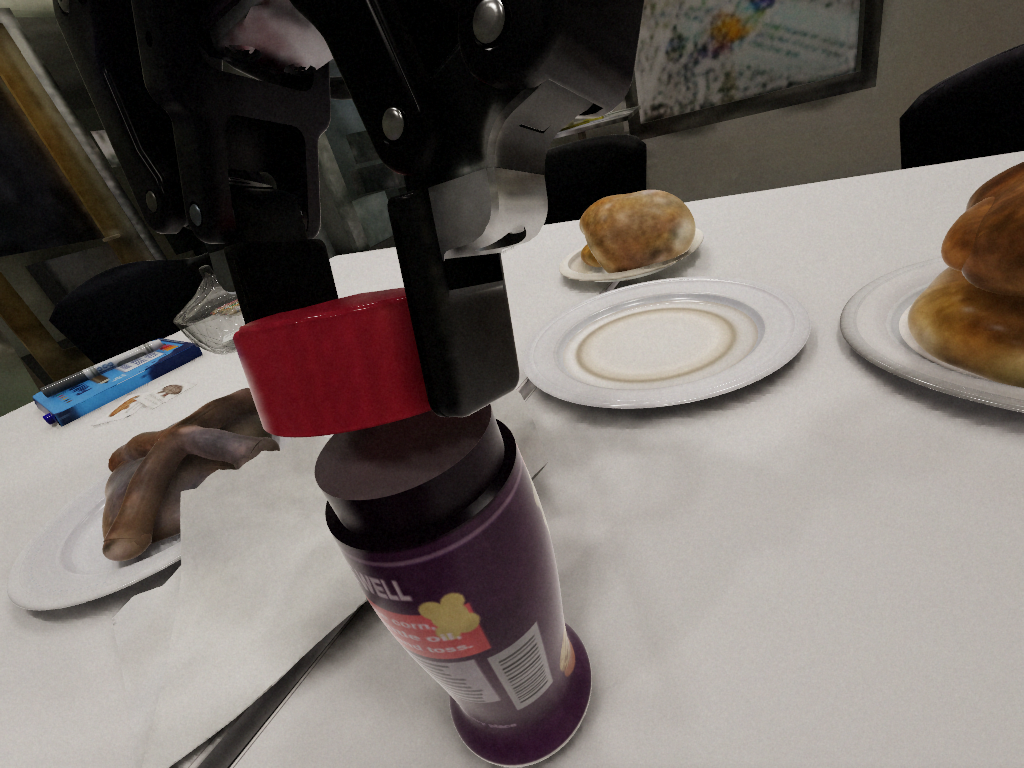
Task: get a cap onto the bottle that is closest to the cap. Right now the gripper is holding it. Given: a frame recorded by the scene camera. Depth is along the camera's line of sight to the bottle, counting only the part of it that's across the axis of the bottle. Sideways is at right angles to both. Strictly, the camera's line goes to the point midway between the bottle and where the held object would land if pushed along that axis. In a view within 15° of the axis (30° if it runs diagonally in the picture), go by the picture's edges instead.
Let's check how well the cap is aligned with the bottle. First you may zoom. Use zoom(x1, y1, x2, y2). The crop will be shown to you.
zoom(200, 230, 570, 600)
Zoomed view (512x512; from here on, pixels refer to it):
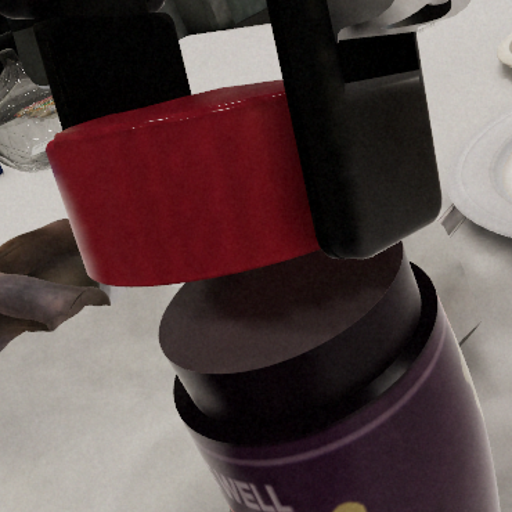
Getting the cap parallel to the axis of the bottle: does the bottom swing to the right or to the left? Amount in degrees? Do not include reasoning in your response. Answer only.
right, 10°
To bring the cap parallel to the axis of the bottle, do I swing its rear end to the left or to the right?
left
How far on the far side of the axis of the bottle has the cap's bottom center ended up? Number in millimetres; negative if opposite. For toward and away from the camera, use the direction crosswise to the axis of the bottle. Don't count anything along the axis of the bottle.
0.2
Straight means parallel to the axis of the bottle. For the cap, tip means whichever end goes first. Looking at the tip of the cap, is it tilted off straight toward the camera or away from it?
Toward
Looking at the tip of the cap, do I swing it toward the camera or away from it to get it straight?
Away
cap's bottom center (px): [257, 225]
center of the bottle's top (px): [282, 280]
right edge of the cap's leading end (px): [403, 187]
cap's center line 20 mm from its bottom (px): [224, 100]
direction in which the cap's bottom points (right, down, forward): [0.18, 0.95, 0.25]
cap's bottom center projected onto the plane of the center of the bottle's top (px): [282, 279]
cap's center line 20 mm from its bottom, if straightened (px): [203, 110]
